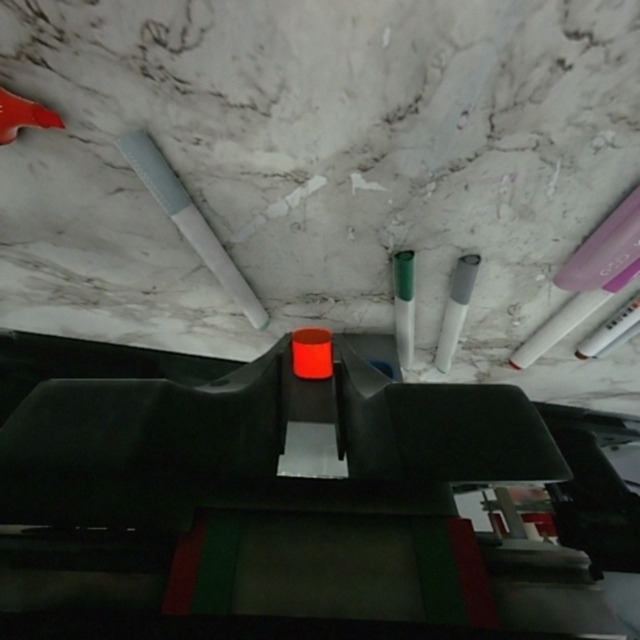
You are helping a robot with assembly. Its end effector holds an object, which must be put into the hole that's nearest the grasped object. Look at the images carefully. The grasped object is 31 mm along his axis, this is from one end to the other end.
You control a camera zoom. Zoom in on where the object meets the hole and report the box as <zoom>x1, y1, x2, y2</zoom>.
<zoom>280, 330, 380, 430</zoom>
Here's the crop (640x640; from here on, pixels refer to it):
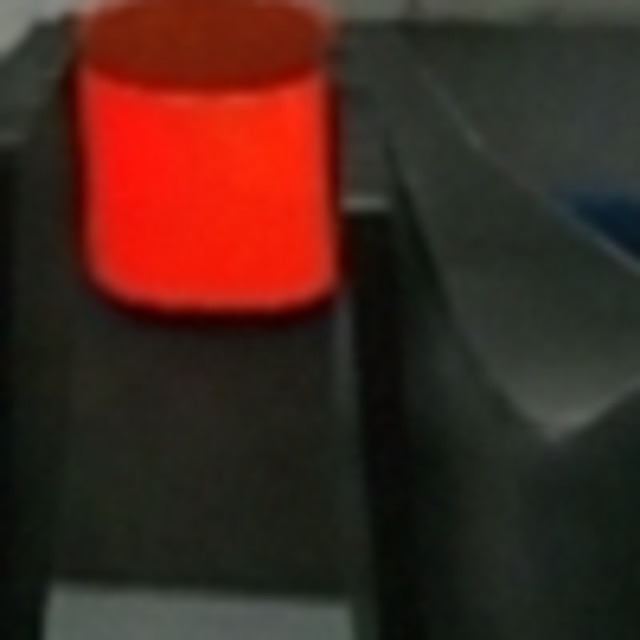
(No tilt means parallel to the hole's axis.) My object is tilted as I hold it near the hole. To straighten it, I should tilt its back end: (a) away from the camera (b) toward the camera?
b
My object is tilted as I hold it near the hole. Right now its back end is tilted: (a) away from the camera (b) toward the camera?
a
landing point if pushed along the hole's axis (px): [222, 284]
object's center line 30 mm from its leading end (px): [205, 42]
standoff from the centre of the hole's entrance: 9 mm
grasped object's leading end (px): [218, 242]
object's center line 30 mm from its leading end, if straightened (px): [203, 72]
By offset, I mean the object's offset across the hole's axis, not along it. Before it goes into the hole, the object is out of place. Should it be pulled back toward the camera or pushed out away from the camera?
Pushed out
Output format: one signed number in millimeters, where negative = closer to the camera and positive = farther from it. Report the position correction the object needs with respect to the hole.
4
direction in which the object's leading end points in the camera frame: [0.03, 0.76, 0.65]
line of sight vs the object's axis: 38 deg
